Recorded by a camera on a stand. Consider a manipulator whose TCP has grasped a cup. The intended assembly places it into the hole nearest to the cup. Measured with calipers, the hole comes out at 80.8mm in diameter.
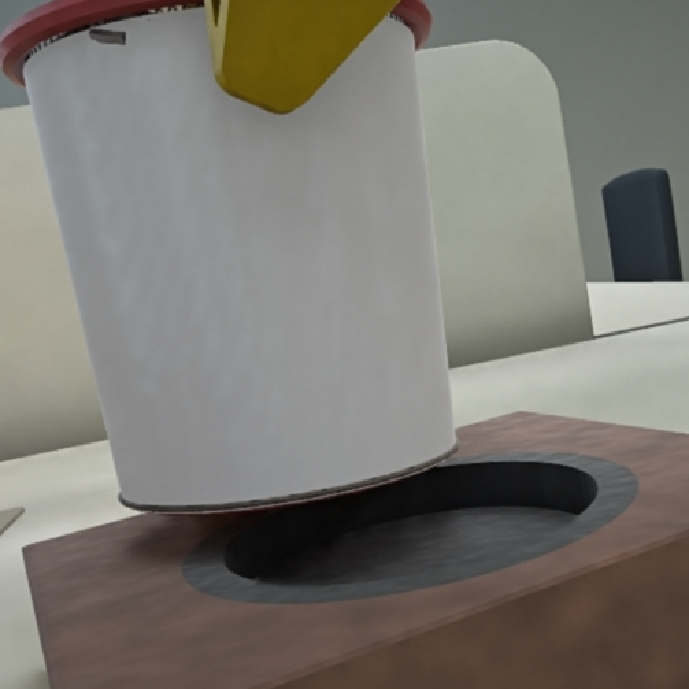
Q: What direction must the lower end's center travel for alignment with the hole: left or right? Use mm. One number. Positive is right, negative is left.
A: 24
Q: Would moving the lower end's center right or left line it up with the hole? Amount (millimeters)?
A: Right, 24 mm
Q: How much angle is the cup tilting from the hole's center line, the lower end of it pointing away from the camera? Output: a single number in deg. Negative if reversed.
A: -2
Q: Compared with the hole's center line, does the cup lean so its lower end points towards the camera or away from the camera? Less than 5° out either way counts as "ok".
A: ok
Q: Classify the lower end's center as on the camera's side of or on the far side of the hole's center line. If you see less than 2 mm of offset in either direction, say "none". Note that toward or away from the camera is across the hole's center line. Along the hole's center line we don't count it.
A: Far side
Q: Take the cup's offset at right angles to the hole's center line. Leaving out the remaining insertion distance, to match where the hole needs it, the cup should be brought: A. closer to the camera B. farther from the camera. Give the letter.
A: A
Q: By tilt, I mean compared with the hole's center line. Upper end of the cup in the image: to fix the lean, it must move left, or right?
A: left
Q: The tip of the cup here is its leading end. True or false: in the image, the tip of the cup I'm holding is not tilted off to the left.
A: False
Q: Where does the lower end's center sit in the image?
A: (294, 473)
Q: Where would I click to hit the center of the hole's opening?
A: (410, 513)
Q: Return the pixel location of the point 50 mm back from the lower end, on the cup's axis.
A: (258, 260)
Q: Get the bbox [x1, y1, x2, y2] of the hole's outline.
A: [223, 461, 597, 585]
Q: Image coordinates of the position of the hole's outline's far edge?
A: (393, 474)
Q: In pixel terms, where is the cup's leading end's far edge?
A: (296, 448)
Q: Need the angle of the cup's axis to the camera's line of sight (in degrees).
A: 80°
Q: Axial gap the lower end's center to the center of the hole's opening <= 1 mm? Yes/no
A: No
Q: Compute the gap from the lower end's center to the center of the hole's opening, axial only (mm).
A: 8 mm
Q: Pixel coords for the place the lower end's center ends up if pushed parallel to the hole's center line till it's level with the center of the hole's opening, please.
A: (301, 506)
